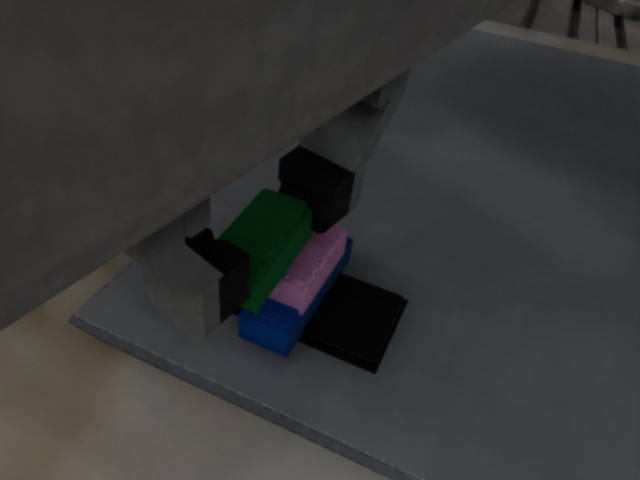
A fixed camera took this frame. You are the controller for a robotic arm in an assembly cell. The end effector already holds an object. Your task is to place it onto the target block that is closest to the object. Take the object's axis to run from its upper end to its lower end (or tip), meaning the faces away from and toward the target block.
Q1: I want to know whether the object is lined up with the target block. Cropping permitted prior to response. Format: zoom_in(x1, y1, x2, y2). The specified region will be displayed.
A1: zoom_in(80, 110, 450, 480)
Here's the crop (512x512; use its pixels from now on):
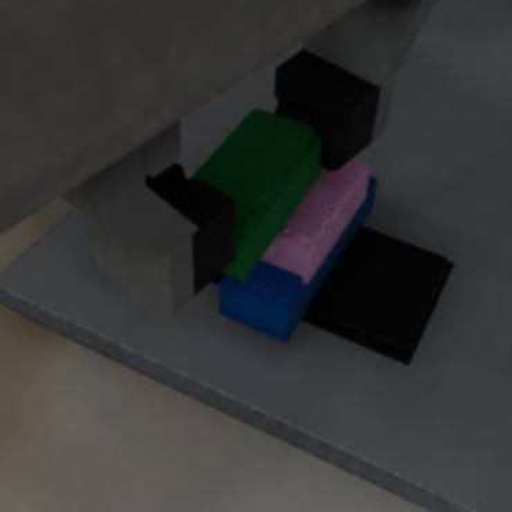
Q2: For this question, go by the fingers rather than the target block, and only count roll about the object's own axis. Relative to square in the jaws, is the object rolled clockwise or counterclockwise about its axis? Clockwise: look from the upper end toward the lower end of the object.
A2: counterclockwise
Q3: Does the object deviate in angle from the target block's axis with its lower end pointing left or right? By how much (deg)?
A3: right, 1.6°
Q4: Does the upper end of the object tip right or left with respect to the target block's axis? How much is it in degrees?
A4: left, 1.6°
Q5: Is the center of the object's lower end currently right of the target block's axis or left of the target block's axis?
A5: left
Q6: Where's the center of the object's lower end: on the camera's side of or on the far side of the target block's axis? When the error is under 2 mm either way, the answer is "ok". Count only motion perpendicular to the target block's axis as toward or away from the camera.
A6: camera's side
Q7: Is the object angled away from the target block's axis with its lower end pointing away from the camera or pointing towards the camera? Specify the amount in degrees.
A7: away, 3.2°
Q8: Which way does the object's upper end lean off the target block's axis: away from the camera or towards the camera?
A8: towards
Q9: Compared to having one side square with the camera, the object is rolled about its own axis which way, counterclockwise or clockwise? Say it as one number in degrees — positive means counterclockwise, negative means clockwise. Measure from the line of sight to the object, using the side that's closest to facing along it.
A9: -29.5
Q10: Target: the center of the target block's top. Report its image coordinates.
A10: [310, 185]
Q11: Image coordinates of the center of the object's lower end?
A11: [249, 207]
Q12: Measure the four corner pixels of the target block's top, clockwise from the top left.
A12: [311, 140], [367, 159], [309, 240], [246, 215]
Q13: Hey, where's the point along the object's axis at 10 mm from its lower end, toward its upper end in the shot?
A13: [248, 168]
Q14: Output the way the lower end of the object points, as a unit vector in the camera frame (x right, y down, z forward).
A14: [-0.07, 0.74, 0.67]
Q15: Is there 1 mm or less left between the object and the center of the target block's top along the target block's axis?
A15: no
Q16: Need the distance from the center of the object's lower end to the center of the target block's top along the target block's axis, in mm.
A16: 6.6 mm
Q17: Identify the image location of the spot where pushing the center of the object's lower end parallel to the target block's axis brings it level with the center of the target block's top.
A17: [248, 232]
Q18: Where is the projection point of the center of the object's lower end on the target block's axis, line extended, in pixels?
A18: [312, 161]
